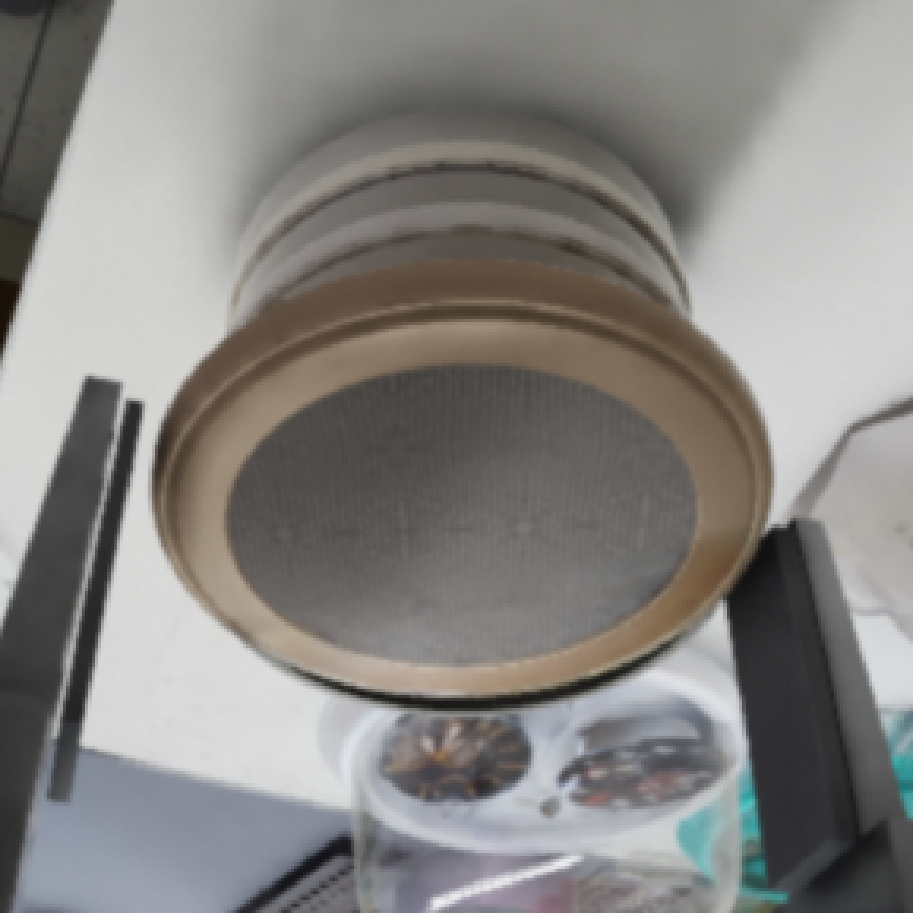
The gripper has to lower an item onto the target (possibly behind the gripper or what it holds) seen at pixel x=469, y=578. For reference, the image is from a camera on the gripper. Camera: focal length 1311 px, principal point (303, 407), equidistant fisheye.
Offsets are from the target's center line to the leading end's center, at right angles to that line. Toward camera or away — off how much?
16 mm toward the camera.
